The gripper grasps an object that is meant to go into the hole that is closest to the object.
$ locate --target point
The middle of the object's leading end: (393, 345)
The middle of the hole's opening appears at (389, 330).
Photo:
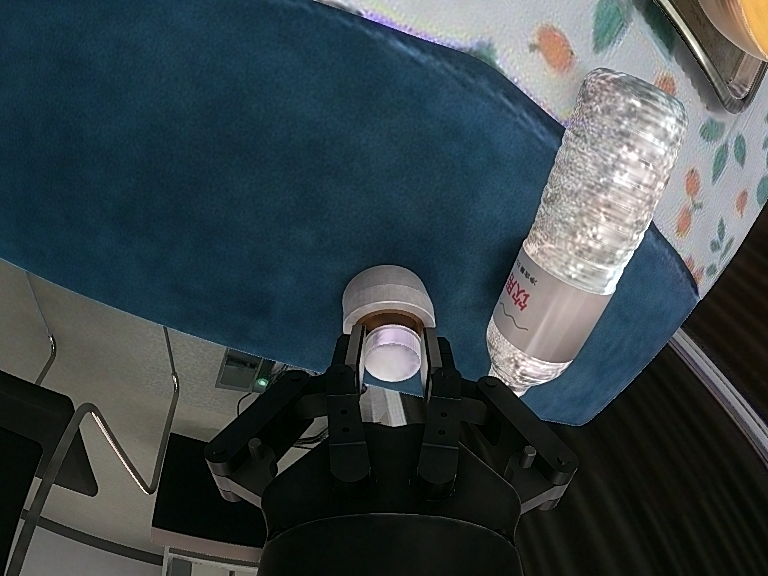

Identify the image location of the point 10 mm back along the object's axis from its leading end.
(392, 358)
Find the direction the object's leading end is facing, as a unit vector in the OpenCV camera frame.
[0.04, -0.57, 0.82]
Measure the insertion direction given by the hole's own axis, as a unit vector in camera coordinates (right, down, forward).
[-0.02, -0.76, 0.65]
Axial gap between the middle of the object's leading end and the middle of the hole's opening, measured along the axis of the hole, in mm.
9.1 mm
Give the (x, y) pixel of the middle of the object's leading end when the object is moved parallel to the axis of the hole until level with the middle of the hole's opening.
(392, 332)
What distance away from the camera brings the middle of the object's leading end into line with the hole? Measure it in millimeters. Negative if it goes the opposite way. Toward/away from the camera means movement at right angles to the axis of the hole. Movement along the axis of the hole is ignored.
-1.8
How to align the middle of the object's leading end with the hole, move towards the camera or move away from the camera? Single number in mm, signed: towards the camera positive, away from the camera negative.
+1.8
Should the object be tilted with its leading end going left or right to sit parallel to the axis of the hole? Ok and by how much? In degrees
left, 3°
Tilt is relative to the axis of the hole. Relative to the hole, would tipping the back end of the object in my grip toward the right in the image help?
Yes
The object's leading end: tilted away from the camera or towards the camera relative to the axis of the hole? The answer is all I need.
away
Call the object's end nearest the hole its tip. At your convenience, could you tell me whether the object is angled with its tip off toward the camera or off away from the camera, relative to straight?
Away
